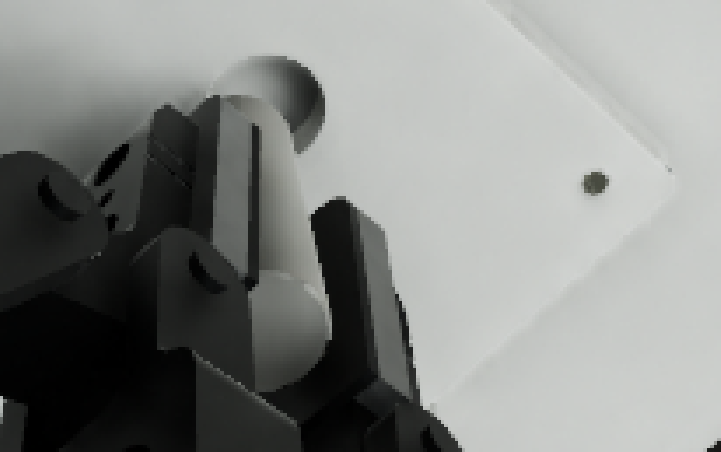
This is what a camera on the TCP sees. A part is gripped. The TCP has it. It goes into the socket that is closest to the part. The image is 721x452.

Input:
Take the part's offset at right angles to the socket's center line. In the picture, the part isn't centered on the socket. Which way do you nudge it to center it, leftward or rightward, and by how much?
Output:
Rightward, 5 mm

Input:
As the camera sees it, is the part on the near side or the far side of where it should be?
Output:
the far side

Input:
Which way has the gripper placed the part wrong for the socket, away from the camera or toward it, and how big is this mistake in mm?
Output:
Away from the camera, 3 mm.
